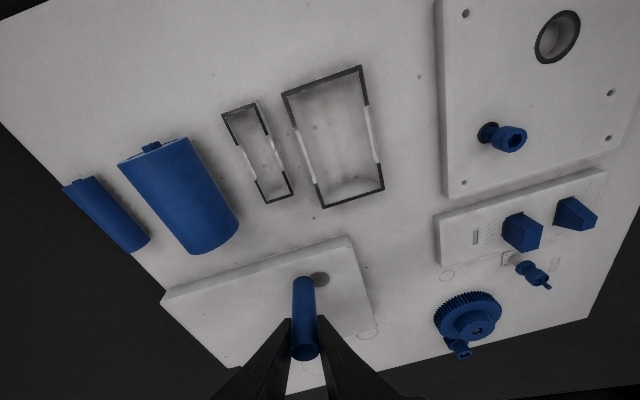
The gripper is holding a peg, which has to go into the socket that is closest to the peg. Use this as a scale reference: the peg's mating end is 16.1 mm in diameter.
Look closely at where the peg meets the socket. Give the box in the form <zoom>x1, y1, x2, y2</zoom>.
<zoom>220, 260, 360, 400</zoom>
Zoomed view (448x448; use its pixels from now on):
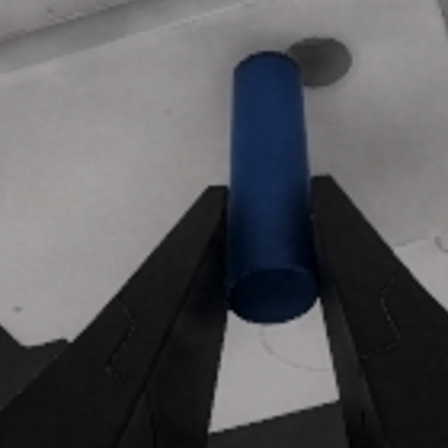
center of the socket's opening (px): [316, 63]

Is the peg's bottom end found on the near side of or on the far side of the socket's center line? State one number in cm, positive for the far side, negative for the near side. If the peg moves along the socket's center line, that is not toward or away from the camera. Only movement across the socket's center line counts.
-0.1

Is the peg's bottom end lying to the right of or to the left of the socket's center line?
left

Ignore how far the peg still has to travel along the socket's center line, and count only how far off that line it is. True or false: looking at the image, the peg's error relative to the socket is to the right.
False
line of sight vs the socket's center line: 48°
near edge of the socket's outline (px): [315, 37]
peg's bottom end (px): [267, 76]
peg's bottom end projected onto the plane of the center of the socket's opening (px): [266, 66]

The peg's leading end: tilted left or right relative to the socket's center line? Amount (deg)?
0°

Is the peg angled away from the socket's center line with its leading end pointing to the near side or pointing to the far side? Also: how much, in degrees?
far side, 4°

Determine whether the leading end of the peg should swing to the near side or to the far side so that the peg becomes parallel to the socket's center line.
near side
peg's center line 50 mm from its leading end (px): [273, 297]
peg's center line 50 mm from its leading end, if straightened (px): [273, 310]
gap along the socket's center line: 0.3 cm
